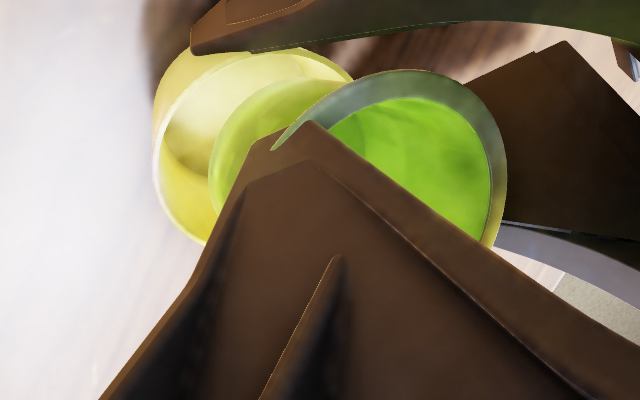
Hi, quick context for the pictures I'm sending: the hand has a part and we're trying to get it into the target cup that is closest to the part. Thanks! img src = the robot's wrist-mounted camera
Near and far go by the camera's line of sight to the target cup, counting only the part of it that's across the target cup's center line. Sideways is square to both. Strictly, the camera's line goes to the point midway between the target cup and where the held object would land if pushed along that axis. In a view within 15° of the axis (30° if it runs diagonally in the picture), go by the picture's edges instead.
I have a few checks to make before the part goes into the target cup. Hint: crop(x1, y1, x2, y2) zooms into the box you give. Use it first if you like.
crop(90, 0, 450, 360)
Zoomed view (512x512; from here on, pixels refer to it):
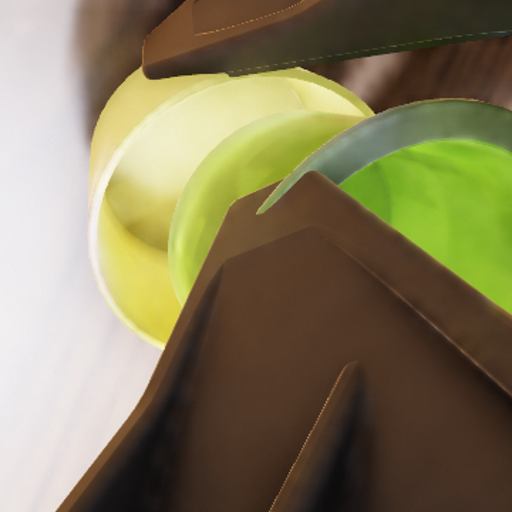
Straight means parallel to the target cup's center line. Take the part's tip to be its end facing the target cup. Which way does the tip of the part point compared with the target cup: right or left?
Left
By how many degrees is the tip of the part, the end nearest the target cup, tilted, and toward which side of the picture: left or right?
10° to the left
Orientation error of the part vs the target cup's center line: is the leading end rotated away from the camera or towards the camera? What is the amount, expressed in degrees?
away, 2°
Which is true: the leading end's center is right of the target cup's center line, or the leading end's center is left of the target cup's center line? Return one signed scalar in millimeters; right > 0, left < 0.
3
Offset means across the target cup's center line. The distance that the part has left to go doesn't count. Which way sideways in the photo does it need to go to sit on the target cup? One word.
left
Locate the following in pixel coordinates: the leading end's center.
(287, 235)
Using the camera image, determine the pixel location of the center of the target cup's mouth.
(254, 227)
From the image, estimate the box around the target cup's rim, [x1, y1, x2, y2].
[98, 78, 394, 355]
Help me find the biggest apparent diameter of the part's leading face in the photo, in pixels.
257 px
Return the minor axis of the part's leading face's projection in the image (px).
212 px
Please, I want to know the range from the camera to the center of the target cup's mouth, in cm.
14.3 cm
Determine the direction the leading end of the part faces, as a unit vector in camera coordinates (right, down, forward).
[-0.50, -0.37, 0.78]
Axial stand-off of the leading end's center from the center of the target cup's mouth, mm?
7 mm
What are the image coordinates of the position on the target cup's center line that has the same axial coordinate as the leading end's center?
(268, 248)
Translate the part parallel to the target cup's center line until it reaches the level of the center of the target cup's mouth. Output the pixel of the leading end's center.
(272, 215)
